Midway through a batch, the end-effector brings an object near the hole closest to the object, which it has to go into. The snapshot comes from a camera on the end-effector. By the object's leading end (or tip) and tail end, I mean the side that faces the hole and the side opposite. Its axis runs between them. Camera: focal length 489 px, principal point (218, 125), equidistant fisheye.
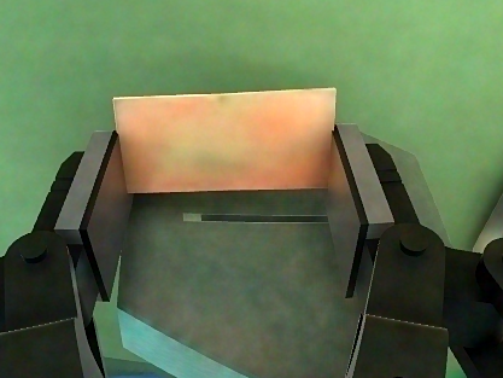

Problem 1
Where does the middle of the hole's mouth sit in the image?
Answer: (297, 219)

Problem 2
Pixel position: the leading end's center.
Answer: (226, 191)

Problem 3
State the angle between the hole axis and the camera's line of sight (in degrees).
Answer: 39.5 degrees

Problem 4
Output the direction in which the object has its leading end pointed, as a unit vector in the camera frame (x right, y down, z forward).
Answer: [0.08, 0.91, 0.41]

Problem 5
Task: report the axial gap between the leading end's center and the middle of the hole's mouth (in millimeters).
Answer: 12 mm

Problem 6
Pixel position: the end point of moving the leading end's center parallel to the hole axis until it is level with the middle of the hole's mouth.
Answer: (221, 219)

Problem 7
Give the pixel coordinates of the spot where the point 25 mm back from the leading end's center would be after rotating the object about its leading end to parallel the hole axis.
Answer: (239, 115)

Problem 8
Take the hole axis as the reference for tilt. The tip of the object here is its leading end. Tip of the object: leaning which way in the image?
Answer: Right

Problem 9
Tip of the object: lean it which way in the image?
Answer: Left

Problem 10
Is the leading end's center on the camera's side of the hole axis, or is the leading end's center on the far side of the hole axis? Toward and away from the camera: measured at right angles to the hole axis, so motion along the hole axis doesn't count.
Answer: Camera's side

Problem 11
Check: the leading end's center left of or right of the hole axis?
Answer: Left

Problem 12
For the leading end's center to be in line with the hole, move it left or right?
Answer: Right

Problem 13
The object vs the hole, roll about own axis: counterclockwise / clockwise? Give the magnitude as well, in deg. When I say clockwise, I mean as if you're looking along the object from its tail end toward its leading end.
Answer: Clockwise, 6.2 degrees

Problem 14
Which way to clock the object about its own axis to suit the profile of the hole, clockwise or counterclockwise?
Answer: Counterclockwise

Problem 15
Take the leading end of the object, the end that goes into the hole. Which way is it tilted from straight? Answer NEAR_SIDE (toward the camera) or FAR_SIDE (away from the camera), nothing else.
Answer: NEAR_SIDE

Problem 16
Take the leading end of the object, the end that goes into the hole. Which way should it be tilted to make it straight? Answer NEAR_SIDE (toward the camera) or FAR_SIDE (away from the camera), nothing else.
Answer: FAR_SIDE

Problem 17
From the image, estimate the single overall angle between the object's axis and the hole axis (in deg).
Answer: 21.0 degrees
